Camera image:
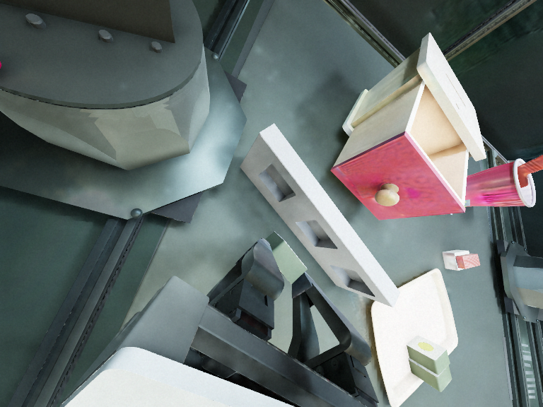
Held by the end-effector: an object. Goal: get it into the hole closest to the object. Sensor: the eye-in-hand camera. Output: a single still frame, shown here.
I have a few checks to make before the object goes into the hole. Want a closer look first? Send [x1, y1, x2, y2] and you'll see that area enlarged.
[270, 170, 370, 270]
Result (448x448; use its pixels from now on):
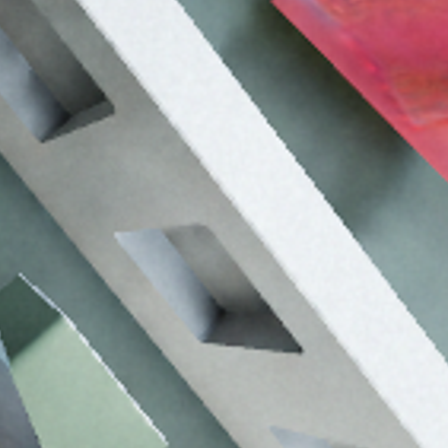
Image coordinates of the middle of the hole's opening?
(202, 289)
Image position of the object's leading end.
(88, 351)
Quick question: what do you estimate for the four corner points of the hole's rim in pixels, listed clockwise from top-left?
(112, 233), (205, 222), (308, 355), (199, 342)
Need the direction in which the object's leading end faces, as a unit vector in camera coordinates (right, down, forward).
[0.76, -0.63, 0.14]
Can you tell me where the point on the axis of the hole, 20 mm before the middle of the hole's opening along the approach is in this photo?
(154, 347)
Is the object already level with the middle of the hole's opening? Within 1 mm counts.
no
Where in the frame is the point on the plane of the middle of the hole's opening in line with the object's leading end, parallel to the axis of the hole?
(178, 248)
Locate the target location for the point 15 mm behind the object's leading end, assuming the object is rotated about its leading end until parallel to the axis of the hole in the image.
(45, 402)
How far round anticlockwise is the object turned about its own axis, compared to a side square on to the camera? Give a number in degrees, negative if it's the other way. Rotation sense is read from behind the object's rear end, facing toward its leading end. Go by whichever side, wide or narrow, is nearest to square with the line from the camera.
-28
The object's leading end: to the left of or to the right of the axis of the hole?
left
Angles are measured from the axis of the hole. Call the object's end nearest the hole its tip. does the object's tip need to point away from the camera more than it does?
yes
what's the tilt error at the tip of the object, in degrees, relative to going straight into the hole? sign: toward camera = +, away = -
+14°
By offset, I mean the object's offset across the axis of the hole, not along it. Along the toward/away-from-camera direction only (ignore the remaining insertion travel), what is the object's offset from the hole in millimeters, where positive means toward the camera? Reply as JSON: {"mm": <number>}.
{"mm": 9.1}
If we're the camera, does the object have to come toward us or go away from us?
away from us
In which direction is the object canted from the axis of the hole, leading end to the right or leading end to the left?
right
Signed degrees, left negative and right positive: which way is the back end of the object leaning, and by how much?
-8°
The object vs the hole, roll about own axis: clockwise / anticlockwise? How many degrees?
clockwise, 5 degrees
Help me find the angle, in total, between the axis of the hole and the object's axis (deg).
16 degrees
